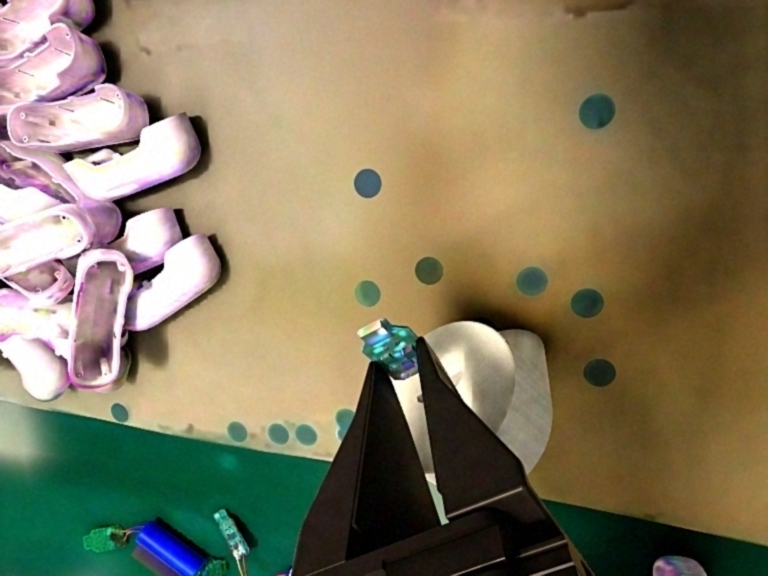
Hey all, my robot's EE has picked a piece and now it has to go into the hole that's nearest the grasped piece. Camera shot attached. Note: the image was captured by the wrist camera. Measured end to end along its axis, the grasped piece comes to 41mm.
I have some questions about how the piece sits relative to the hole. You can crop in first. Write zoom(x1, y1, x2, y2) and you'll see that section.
zoom(260, 270, 490, 500)
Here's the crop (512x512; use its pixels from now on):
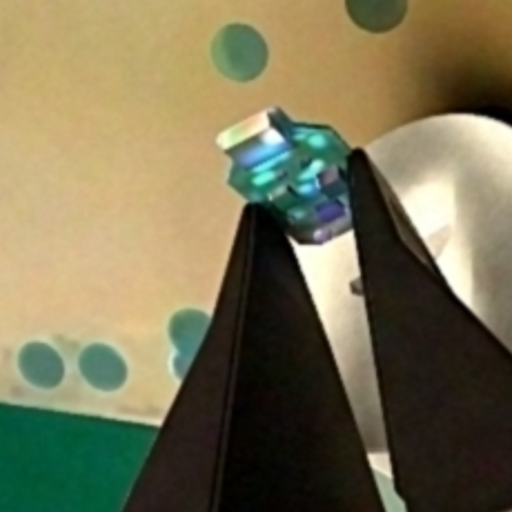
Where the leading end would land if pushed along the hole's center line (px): [414, 274]
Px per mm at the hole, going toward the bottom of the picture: 5.0
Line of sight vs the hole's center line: 45°
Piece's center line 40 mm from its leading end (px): [245, 124]
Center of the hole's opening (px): [401, 267]
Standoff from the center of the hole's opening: 19.9 mm

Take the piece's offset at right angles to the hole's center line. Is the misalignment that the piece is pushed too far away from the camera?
No

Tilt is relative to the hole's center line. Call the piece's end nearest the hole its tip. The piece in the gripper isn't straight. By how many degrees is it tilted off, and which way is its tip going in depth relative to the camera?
12°, tip away from the camera

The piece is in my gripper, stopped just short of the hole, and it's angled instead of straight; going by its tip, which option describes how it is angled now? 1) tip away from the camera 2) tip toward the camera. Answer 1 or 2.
1
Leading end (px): [353, 228]
